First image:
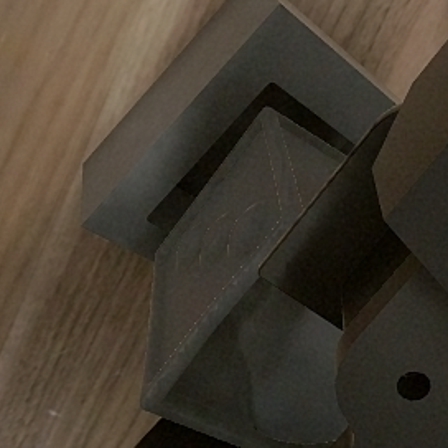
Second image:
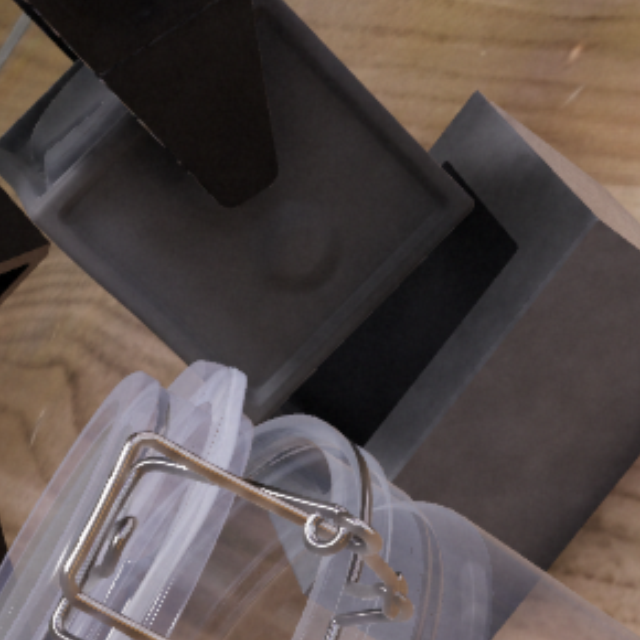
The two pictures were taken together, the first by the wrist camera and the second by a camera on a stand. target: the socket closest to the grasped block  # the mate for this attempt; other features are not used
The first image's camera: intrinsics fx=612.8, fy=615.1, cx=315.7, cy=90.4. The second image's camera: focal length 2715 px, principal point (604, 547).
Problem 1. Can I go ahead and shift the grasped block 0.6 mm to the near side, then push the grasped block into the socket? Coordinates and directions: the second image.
Not yet. Tilt the grasped block's back end 9° toward the bottom of the picture, pivoting on its leading end. Twist it 6° clockwise, as seen from its back end. Then make that move, and guide it straight in.
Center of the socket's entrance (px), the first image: (275, 195)
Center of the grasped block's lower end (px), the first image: (286, 223)
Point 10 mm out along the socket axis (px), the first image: (283, 214)
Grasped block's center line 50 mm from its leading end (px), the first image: (317, 350)
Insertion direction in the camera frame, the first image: [-0.30, -0.43, 0.85]
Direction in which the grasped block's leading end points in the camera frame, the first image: [-0.18, -0.35, 0.92]
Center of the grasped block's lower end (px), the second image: (328, 283)
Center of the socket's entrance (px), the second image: (387, 321)
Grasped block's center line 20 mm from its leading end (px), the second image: (252, 207)
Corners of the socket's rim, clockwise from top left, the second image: (446, 159), (519, 247), (323, 497), (269, 387)
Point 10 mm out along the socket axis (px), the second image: (345, 292)
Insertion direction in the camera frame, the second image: [0.73, 0.50, 0.46]
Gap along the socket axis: 13.4 mm
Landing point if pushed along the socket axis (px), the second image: (385, 322)
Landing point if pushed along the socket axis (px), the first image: (275, 197)
